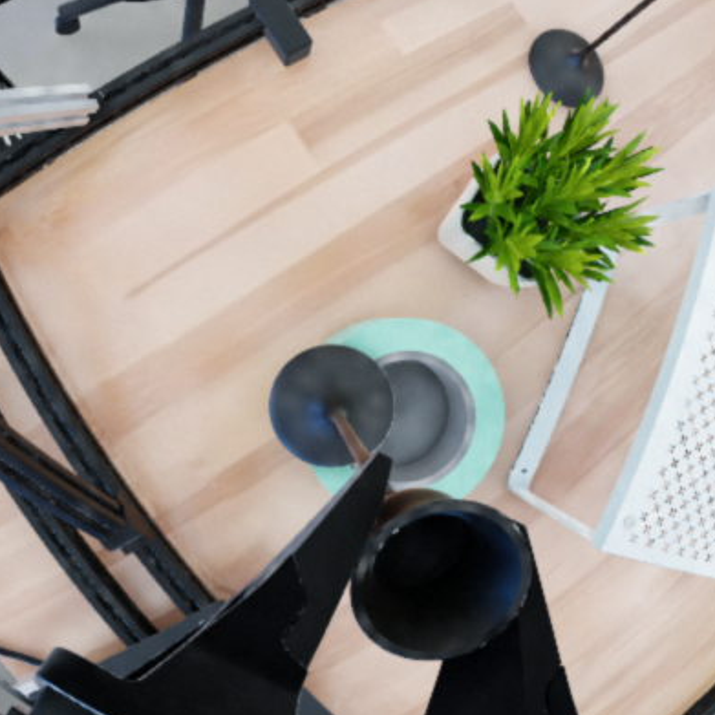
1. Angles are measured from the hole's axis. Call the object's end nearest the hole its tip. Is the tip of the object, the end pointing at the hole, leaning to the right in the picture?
Yes
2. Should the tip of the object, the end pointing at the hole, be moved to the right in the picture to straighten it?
No
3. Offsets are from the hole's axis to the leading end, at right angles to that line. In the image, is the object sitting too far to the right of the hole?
No
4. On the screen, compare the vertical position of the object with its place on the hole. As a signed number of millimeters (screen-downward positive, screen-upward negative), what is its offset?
-11.0 mm
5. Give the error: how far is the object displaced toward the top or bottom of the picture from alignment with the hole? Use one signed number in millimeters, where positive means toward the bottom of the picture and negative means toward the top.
-11.0 mm
